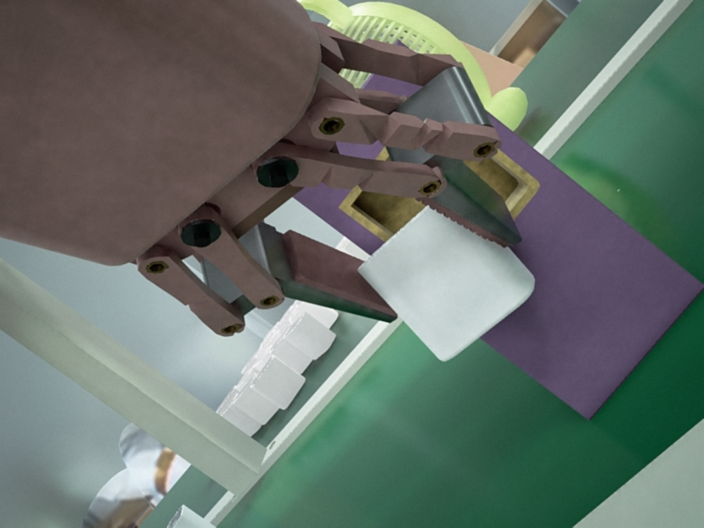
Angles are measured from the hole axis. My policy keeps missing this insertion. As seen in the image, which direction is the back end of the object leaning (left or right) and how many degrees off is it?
Left, 15 degrees

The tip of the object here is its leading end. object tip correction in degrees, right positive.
-15

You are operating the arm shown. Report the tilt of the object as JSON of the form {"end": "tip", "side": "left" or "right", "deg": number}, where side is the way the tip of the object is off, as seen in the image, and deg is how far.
{"end": "tip", "side": "right", "deg": 15}

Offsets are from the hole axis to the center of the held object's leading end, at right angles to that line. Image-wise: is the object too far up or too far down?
Too far down

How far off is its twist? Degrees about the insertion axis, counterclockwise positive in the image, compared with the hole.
-9

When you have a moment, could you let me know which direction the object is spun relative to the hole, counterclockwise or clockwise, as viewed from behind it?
Clockwise

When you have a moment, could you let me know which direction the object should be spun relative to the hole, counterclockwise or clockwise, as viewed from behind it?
Counterclockwise

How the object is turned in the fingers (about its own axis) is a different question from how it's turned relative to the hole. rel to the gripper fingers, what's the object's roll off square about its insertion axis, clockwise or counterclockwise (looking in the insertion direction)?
counterclockwise

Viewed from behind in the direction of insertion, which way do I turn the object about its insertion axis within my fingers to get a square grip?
Clockwise

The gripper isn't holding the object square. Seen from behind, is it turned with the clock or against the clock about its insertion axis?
It's turned against the clock.

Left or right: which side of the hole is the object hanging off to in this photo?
right

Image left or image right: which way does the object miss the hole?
Image right

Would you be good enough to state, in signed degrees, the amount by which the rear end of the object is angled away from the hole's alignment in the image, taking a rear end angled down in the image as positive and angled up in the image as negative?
+4°

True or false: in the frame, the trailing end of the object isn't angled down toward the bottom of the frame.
False
